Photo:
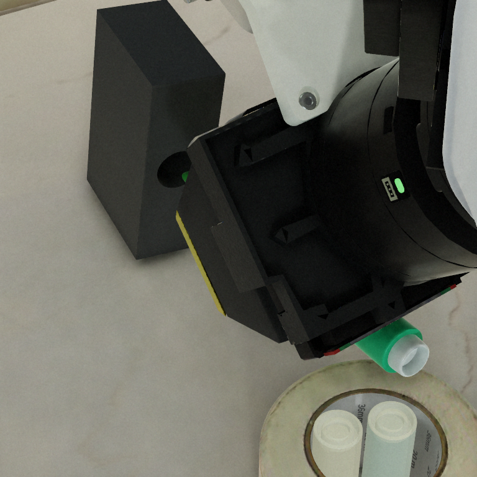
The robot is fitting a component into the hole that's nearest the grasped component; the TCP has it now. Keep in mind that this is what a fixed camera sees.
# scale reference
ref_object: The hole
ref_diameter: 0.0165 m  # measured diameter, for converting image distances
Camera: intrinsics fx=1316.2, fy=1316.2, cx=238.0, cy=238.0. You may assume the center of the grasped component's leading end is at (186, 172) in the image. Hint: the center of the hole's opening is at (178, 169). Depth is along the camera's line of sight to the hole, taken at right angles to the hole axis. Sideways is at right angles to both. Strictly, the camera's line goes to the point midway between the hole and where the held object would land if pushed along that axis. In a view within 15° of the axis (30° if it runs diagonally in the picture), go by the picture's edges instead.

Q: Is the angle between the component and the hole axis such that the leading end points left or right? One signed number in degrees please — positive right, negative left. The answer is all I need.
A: -11

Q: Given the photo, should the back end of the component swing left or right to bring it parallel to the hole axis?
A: left

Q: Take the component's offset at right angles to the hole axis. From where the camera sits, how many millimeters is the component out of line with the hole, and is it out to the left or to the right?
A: 1.8 mm, to the right

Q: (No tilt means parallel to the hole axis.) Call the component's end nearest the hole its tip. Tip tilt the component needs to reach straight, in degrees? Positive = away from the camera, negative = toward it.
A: -3°

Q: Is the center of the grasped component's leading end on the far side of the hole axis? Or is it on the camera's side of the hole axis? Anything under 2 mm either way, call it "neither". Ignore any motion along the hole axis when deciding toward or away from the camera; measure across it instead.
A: camera's side

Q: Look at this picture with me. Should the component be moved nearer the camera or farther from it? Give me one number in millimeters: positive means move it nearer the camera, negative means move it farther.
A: -2.8 mm
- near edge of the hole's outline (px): (168, 156)
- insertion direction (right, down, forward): [-0.44, -0.62, 0.65]
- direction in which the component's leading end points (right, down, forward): [-0.57, -0.48, 0.67]

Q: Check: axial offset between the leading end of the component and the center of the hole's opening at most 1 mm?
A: no
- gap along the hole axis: 6.4 mm
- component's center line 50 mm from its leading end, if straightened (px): (248, 261)
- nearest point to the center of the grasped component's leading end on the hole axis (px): (185, 180)
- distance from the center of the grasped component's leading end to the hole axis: 3.3 mm
